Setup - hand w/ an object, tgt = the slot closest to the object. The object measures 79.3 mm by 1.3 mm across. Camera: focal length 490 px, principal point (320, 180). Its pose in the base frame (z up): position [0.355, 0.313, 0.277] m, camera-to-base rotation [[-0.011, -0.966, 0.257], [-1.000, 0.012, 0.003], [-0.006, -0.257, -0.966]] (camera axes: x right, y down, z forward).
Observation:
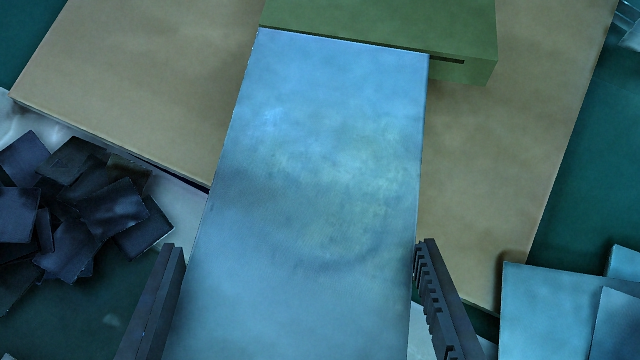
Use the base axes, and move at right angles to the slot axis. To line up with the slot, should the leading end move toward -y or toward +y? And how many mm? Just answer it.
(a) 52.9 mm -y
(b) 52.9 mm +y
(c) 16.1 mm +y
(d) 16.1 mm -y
d

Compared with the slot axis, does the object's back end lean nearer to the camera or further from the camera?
Further

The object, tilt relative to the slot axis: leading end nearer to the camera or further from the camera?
Nearer

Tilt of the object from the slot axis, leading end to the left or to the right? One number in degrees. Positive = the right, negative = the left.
1

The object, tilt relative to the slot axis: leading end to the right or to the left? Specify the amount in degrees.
1° right

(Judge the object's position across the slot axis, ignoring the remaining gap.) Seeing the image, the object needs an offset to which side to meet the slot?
The right

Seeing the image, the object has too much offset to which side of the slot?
The left

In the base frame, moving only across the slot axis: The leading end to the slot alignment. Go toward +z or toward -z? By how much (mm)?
4.6 mm -z

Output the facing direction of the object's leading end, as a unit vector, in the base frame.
[0.96, -0.17, -0.23]

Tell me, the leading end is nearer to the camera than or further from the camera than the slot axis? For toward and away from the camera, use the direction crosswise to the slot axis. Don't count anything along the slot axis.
Nearer

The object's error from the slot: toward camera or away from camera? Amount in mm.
Toward camera, 4.8 mm.

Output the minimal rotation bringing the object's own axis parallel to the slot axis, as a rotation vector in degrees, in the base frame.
[1, 4, 1]
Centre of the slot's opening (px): (378, 49)
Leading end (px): (343, 41)
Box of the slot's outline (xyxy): [294, 34, 464, 64]
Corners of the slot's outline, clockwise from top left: (294, 34), (464, 60), (463, 64), (294, 38)
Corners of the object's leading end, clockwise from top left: (259, 26), (429, 53), (428, 55), (259, 28)
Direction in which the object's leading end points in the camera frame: [0.16, -0.87, 0.46]
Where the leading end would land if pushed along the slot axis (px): (344, 36)
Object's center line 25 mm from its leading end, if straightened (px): (336, 80)
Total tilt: 4°
